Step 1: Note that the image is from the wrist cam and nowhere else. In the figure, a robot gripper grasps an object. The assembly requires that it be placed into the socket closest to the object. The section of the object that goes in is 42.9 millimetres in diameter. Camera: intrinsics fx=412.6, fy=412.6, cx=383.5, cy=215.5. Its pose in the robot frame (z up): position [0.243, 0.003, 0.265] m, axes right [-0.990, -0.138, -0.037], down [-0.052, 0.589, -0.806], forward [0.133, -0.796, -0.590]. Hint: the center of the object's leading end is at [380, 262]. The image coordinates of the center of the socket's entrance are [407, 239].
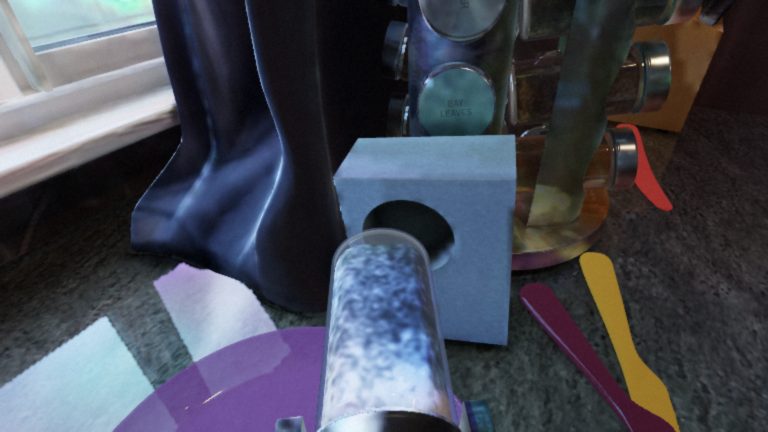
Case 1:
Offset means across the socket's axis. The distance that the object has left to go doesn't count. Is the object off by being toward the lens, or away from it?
Toward the lens, 9.8 mm.

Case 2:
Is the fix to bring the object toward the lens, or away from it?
Away from the lens, 9.8 mm.

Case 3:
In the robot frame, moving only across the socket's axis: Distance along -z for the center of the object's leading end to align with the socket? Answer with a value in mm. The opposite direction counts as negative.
11.7

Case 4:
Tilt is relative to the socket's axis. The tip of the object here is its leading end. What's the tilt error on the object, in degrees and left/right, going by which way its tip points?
15° left

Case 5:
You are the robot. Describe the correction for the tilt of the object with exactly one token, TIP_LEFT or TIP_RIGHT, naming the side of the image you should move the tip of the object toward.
TIP_RIGHT

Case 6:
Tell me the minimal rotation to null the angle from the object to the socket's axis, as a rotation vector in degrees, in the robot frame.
[1, 0, -15]

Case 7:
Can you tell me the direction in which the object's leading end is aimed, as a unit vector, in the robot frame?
[0.17, -0.99, 0.01]

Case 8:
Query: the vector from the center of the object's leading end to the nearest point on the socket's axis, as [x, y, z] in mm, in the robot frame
[-5.7, 0.6, -11.7]

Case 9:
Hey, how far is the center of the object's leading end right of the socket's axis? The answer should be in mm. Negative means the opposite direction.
-8.6

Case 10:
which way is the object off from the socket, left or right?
left
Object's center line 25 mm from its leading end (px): [382, 306]
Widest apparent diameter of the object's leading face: 94 px
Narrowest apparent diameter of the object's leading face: 69 px
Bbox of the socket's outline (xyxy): [362, 199, 454, 273]
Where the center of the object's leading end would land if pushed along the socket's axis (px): [396, 219]
